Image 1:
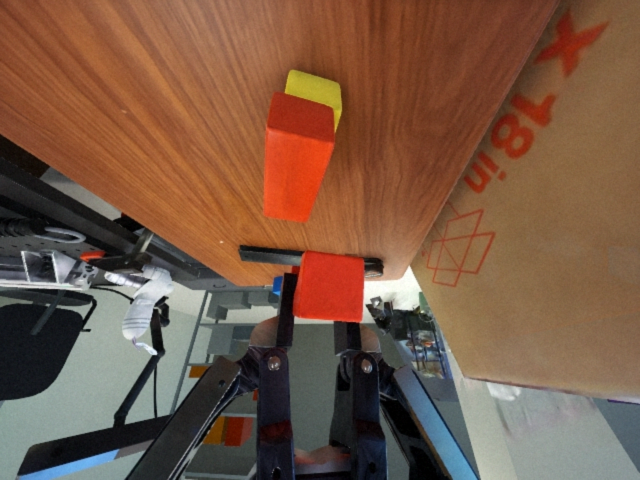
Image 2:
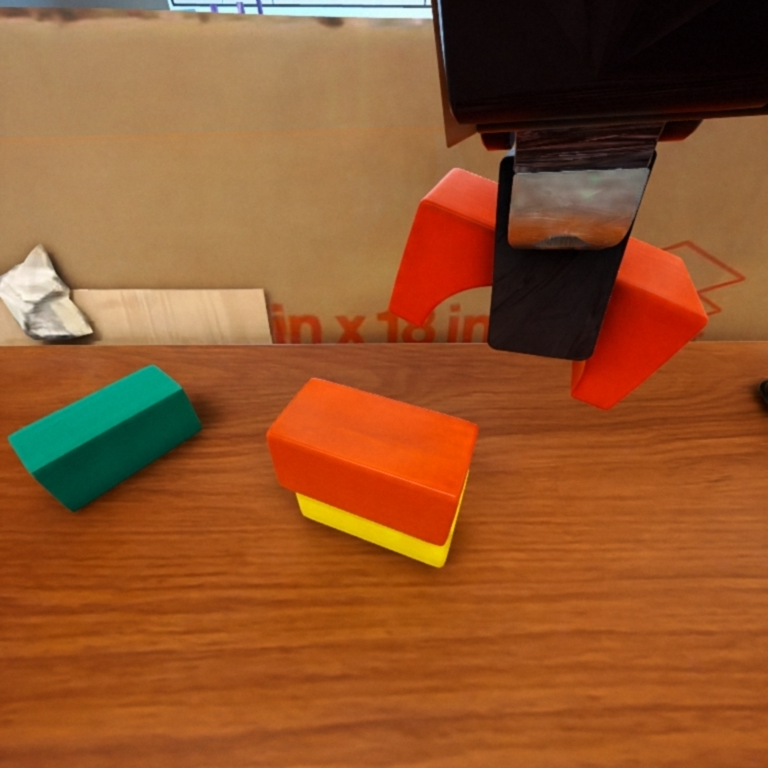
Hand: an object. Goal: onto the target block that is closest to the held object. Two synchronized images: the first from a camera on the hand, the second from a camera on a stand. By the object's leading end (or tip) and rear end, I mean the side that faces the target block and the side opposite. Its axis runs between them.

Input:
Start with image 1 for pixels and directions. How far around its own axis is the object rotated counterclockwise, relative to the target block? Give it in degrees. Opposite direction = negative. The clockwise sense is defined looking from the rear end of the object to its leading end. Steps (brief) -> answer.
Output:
Across its leading end, its midline runs from (296, 260) to (343, 266)
Matched to the target block, that would run from (296, 260) to (343, 266)
So it's rolled about 0°
Answer: 0

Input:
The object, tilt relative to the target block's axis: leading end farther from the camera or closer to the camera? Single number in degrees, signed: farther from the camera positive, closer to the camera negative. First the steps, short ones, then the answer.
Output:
If it were straight, the object would be seen about 66° from end-on
It's seen about 80° from end-on
Its rear end leans 80 - 66 = 14° farther from the camera, so its leading end points closer to the camera
Answer: -14

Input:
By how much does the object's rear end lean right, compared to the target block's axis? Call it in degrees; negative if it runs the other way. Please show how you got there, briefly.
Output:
Leading end at (320, 263)
20 mm back along its center line: (317, 298)
If it were straight, that would be at (320, 296)
The difference has a component of 2.0 px left
At about 1.79 px/mm, that's 2.0 / 1.79 = 1.1 mm
Its rear end leans asin(1.1 / 20) = 3° that way, so its leading end points right
Answer: -3

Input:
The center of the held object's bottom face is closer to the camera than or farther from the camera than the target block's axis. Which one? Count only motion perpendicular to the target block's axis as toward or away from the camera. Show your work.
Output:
Image 1: leading end at (320, 263), target block at (292, 188)
Image 2: leading end at (501, 331), target block at (374, 427)
Let g be the gap along the axis, d the offset away from image 1's camera, and s the offset to the right in image 1
s ≈ 18.0 mm
In image 1 it looks 40.7 mm out along the axis: 0.72 g + 0.69 d - 0.08 s = 40.7
In image 2 it looks 35.5 mm across the axis (right is positive): 0.97 d + 0.24 s = 35.5
Solving: g = 27.7 mm, d = 32.1 mm
Answer: Farther

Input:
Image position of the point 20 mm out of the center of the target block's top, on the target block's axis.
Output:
(288, 219)

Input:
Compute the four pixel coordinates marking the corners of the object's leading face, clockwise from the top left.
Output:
(305, 249), (365, 257), (329, 271), (290, 267)

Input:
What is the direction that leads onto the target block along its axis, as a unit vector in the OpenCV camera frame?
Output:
[0.01, -0.86, 0.51]

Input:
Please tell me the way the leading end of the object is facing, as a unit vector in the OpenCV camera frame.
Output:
[0.08, -0.95, 0.29]

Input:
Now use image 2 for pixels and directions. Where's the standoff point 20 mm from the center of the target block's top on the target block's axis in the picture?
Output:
(373, 378)

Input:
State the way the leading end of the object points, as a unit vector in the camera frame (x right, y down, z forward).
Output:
[-0.23, 0.64, 0.73]

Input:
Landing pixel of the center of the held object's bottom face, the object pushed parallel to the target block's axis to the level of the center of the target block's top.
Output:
(482, 402)

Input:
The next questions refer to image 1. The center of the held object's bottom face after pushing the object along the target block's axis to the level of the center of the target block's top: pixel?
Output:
(321, 225)

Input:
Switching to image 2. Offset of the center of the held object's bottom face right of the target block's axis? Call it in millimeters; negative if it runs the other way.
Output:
32.4

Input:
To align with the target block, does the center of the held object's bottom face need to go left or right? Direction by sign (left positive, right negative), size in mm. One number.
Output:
32.4

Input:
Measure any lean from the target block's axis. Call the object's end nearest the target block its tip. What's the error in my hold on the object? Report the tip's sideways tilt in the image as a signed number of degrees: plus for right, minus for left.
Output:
-14°
